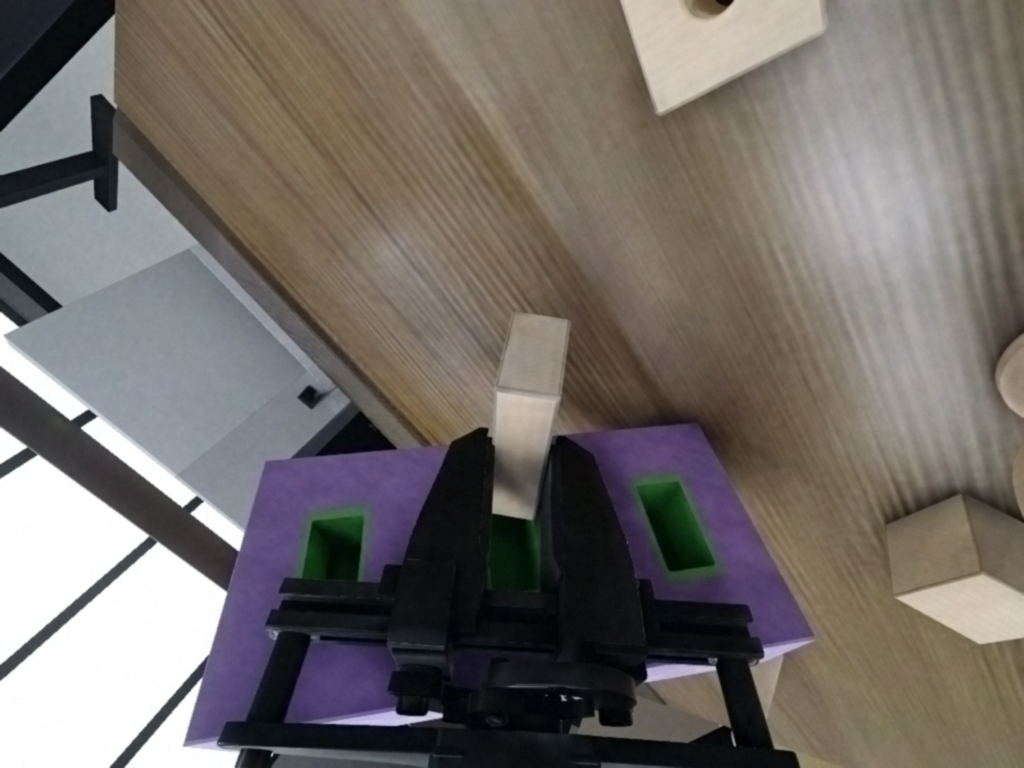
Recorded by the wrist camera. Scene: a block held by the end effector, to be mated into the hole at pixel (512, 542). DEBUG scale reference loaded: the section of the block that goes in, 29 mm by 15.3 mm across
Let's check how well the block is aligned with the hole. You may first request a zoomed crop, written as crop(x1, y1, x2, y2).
crop(320, 270, 670, 620)
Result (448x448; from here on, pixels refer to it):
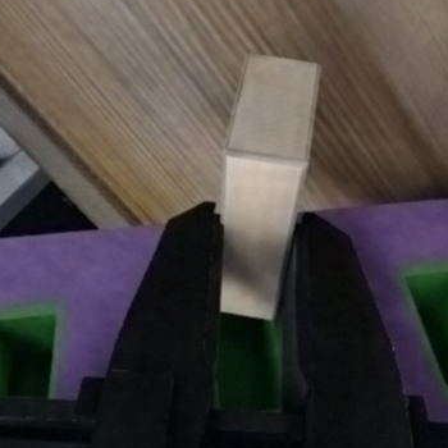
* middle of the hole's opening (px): (246, 349)

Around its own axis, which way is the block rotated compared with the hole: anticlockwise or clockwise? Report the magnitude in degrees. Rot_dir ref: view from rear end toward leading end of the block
17.3 degrees clockwise

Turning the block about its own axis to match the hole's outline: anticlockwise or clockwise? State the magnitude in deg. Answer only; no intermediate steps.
17.3 degrees anticlockwise
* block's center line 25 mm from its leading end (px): (261, 213)

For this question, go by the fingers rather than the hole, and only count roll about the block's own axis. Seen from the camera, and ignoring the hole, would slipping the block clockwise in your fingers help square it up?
No

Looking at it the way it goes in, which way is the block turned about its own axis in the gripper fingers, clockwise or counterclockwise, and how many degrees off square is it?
6.9° clockwise
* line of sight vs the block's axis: 30.6 degrees
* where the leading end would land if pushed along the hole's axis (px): (253, 274)
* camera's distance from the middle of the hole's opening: 14.5 cm
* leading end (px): (253, 267)
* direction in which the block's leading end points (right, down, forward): [-0.06, 0.68, 0.73]
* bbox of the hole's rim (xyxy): [207, 291, 289, 417]

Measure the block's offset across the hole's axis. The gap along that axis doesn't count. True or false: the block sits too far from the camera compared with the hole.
True

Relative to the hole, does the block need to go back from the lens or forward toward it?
Forward toward the lens, 21.0 mm.
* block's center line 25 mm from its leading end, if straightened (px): (260, 213)
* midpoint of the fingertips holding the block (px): (256, 239)

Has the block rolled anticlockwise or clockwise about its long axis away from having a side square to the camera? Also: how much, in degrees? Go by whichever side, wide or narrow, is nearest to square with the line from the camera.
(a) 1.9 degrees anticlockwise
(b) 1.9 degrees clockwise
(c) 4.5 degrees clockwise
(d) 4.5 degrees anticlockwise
b
